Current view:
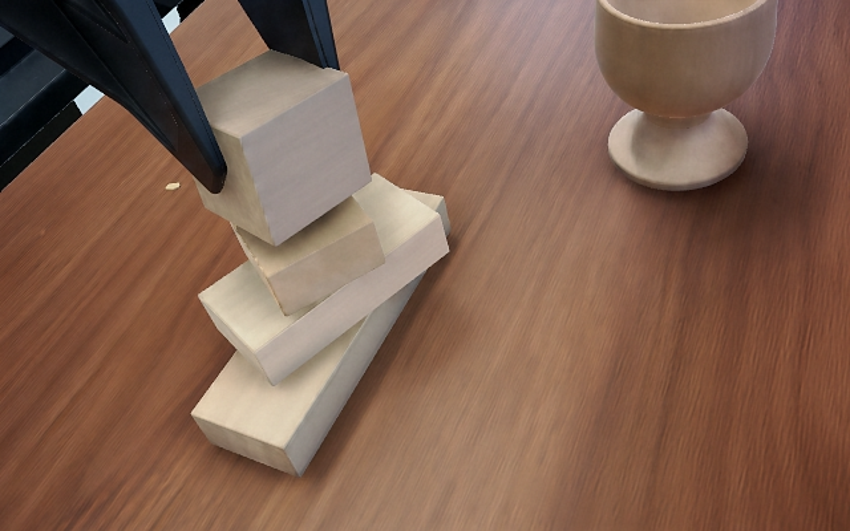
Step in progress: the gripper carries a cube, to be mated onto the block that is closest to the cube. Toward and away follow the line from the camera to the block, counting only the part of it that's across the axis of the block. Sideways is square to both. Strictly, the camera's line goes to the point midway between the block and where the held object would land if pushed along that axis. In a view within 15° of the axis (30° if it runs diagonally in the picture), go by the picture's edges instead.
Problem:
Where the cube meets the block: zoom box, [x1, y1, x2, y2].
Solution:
[200, 30, 490, 320]
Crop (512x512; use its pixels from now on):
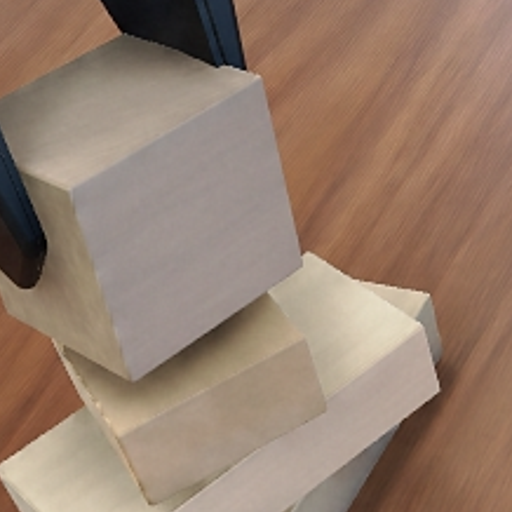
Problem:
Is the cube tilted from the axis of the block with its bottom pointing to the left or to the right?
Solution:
left
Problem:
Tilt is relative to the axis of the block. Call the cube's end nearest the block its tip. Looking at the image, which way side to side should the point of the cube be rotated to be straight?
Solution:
Right
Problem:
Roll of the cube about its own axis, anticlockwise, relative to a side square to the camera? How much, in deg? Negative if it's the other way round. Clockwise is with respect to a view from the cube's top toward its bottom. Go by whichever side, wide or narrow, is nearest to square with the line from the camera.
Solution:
29
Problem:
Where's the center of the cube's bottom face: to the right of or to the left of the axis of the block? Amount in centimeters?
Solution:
0.01 cm right
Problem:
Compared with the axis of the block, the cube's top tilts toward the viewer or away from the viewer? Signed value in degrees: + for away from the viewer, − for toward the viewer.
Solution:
6
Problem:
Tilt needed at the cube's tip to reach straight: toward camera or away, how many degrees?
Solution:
Away, 6°
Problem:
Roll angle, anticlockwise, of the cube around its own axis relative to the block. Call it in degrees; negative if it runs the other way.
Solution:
17
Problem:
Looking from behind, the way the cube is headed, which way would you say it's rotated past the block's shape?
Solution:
Counterclockwise.
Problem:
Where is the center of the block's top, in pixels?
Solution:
(169, 327)
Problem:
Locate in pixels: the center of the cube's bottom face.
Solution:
(155, 291)
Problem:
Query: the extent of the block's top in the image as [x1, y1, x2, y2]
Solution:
[40, 230, 307, 437]
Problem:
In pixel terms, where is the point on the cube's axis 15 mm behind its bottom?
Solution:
(125, 195)
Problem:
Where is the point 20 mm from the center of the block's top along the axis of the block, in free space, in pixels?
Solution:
(123, 214)
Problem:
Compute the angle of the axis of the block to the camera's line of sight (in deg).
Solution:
51
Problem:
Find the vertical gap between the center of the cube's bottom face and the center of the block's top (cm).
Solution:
0.69
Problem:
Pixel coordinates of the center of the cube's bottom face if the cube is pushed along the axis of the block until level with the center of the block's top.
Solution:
(170, 328)
